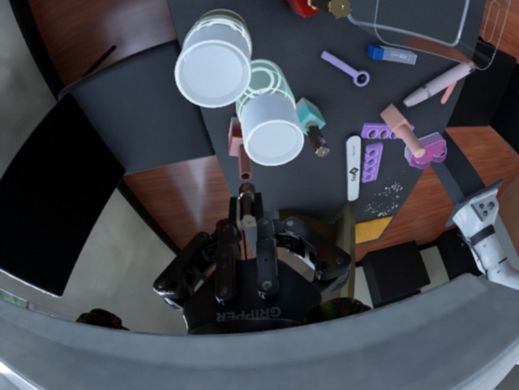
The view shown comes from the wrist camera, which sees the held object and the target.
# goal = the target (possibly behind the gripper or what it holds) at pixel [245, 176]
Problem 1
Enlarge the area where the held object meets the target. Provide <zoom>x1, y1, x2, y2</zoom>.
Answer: <zoom>200, 150, 300, 250</zoom>
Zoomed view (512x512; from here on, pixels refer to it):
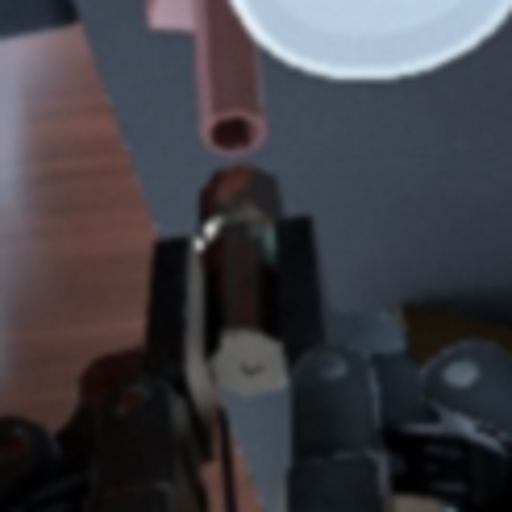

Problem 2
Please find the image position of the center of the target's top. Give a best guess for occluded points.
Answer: [234, 133]

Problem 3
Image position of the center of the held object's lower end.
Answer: [241, 198]

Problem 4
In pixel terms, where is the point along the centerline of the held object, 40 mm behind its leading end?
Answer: [250, 334]

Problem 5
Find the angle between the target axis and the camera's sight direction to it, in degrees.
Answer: 48°

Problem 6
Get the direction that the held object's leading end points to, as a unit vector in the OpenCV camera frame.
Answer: [-0.08, -0.61, 0.79]

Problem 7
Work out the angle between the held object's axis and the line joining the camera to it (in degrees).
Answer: 36°

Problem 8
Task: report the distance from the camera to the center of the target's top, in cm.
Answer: 23.6 cm

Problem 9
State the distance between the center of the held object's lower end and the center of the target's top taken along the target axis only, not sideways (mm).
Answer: 9.9 mm

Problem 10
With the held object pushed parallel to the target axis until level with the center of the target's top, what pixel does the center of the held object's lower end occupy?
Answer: [238, 160]

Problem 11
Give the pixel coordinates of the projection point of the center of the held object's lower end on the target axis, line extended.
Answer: [237, 171]

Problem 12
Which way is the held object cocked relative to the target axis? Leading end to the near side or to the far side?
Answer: far side

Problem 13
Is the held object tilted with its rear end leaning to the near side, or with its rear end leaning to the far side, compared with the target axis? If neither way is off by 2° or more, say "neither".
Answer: near side

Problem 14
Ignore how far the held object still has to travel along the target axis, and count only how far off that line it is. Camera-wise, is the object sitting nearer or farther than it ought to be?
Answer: farther

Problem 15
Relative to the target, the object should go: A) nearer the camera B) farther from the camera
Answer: A

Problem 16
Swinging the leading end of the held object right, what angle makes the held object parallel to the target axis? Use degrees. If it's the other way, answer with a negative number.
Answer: -1

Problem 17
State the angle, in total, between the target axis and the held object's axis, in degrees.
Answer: 15°
